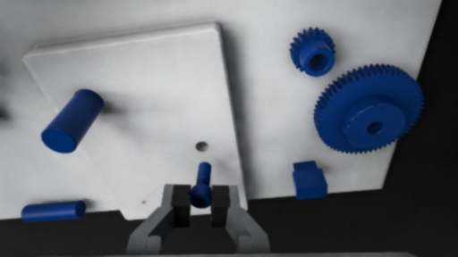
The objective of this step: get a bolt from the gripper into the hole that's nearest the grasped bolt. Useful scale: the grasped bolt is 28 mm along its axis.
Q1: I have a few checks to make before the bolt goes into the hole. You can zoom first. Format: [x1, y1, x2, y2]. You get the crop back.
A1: [140, 100, 240, 200]
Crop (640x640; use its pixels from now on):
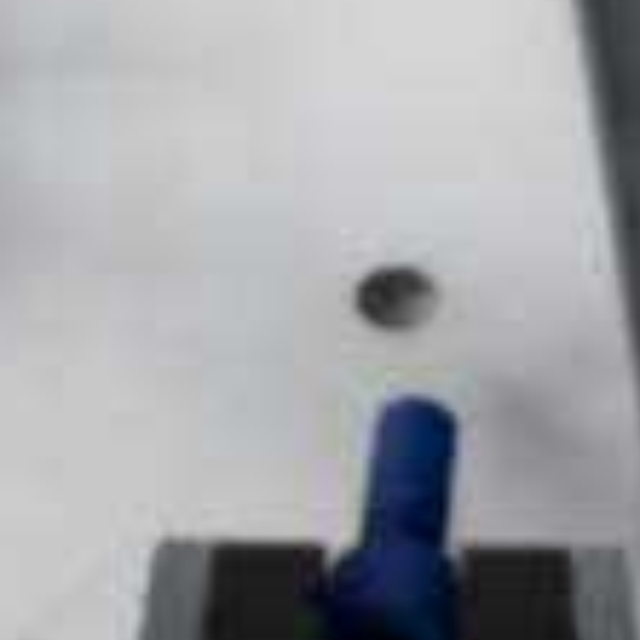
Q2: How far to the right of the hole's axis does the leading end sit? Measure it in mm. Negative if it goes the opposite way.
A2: 3
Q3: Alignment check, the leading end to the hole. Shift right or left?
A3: Left
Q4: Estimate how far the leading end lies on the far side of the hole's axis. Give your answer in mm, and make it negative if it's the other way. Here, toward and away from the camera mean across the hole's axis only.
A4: 6
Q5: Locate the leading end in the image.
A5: [417, 423]
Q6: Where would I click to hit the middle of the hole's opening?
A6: [400, 301]
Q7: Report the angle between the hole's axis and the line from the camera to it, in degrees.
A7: 42.5 degrees
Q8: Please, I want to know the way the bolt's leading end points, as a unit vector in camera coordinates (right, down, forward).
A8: [0.02, -0.60, 0.80]
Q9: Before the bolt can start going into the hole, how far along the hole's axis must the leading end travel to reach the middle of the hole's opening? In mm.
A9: 11 mm
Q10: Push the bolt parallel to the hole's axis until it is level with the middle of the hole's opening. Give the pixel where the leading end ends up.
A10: [426, 345]
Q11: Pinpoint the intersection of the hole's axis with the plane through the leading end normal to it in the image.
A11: [390, 378]
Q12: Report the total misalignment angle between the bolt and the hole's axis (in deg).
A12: 1.4 degrees
